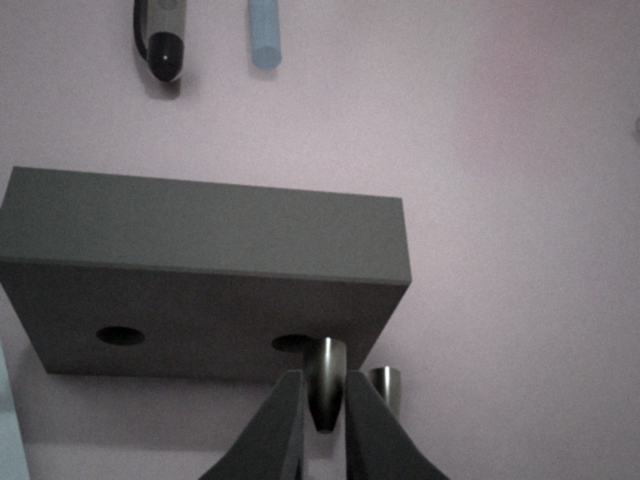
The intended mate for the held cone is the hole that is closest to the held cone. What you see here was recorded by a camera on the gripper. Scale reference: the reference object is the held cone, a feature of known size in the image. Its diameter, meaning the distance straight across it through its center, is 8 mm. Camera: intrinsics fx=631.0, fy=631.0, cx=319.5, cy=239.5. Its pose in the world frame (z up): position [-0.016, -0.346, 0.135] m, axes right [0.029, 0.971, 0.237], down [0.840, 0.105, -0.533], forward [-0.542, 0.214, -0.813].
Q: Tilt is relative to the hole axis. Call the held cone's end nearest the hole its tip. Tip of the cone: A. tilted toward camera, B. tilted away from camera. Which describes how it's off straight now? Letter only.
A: A

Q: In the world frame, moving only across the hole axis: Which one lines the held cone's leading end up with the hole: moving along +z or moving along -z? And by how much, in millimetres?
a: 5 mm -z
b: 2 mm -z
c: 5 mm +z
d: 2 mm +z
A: a

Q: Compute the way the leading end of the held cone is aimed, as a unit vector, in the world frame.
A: [-1.00, 0.01, 0.05]

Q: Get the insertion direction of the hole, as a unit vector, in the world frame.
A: [-1.00, 0.00, 0.00]

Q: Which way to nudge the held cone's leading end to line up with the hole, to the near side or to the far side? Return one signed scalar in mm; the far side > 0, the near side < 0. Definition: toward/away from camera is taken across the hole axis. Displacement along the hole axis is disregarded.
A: 4

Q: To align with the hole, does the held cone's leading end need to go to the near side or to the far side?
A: Far side

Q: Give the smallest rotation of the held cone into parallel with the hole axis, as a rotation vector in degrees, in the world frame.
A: [0, -3, 1]

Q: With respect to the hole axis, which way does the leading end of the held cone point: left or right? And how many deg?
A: 1 degree right
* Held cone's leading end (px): (324, 344)
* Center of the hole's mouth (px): (294, 343)
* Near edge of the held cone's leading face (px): (324, 336)
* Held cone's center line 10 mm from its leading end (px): (324, 397)
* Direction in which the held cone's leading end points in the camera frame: [-0.01, -0.86, 0.51]
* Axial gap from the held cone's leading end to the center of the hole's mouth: 2 mm
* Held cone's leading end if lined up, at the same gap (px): (294, 353)
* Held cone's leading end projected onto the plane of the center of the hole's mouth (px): (324, 334)
